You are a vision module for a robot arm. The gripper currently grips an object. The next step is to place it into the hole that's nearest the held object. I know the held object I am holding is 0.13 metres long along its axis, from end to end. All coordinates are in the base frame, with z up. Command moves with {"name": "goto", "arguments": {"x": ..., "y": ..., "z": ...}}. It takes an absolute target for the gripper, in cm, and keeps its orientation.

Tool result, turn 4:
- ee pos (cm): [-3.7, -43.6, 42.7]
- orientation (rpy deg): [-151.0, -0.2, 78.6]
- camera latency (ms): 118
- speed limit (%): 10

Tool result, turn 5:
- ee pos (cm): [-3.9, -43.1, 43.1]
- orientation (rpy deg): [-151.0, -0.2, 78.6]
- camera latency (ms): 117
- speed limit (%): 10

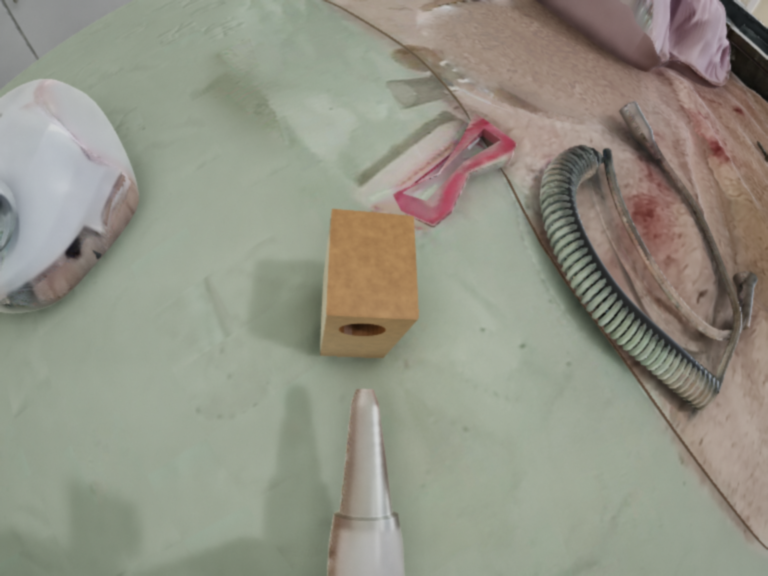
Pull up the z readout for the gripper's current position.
43.1 cm

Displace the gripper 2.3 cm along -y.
{"name": "goto", "arguments": {"x": -3.9, "y": -45.4, "z": 43.1}}
